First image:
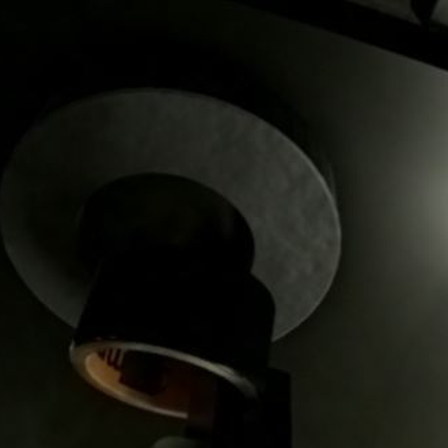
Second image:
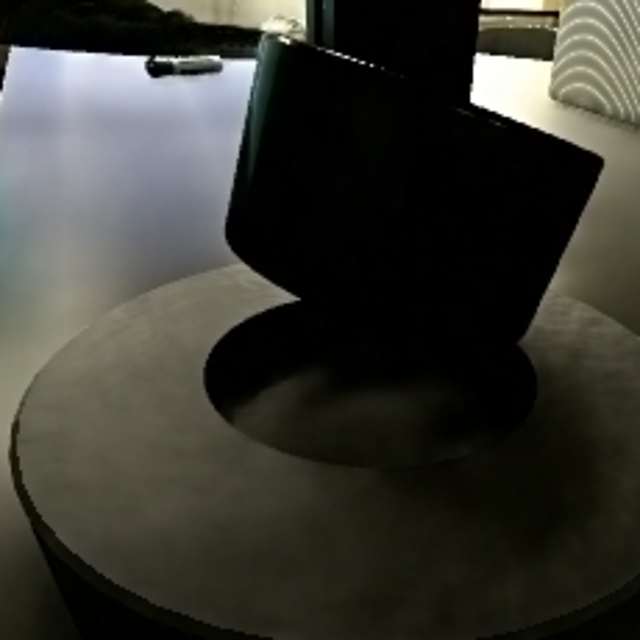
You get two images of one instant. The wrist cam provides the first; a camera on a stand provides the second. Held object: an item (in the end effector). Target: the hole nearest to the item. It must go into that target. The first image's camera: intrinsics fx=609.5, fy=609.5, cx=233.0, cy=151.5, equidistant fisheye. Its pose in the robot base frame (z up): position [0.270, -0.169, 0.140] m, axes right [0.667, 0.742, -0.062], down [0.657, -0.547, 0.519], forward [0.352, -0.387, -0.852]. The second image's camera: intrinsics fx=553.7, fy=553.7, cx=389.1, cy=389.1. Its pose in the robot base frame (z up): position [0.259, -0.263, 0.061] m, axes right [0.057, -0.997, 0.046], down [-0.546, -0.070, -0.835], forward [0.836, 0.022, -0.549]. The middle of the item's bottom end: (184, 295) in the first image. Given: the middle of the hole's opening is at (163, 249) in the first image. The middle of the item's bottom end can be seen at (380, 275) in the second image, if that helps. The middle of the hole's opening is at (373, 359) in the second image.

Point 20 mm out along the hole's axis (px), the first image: (150, 303)
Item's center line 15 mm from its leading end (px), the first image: (171, 346)
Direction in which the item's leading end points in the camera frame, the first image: [0.18, -0.71, 0.68]
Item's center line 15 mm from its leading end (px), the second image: (412, 176)
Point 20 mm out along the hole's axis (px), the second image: (377, 225)
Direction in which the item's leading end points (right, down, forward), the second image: [-0.31, 0.84, 0.44]
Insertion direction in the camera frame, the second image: [-0.05, 0.83, 0.55]
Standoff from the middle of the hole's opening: 9 mm
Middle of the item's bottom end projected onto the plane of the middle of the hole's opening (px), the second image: (378, 329)
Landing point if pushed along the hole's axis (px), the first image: (189, 271)
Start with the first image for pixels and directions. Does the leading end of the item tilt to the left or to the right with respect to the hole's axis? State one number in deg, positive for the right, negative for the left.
4
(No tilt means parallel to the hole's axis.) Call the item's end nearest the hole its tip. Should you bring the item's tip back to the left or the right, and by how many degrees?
The left, 4°
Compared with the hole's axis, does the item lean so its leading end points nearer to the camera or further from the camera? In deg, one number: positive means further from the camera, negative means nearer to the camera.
-16
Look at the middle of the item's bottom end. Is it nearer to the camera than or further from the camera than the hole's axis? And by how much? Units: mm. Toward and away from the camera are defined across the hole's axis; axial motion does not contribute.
Further, 6 mm
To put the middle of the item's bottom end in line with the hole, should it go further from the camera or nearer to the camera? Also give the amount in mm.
Nearer, 6 mm
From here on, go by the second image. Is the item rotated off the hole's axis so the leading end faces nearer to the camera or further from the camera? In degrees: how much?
Nearer, 6°
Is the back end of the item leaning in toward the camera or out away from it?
away
